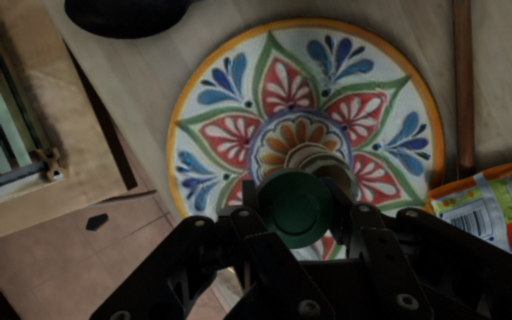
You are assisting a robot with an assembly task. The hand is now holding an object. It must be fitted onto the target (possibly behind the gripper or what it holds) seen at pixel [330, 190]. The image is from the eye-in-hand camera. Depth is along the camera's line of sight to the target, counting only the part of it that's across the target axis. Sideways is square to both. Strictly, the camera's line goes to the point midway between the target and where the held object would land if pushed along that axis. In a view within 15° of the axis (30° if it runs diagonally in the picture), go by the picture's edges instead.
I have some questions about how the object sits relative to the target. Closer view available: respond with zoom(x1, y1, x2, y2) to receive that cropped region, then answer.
zoom(200, 80, 410, 290)
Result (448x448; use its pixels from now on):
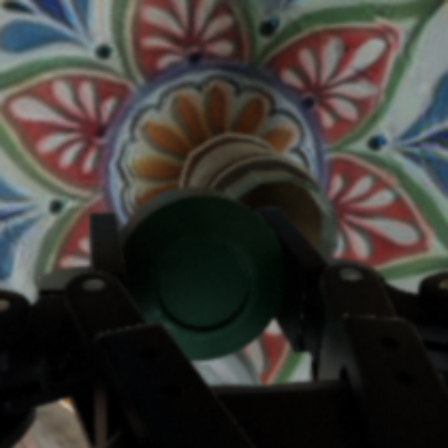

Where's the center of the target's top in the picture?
(278, 236)

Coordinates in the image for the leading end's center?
(190, 261)

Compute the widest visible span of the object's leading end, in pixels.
154 px

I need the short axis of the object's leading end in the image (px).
145 px

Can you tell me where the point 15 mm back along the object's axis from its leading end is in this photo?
(201, 281)

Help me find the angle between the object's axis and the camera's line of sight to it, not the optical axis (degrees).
20.4°

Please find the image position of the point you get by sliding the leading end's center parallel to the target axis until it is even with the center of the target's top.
(186, 245)

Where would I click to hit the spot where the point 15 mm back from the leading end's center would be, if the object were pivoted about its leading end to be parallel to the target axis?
(196, 279)

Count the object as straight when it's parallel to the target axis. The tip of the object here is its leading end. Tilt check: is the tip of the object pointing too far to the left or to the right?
left

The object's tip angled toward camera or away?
toward

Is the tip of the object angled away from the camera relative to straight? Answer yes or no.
no
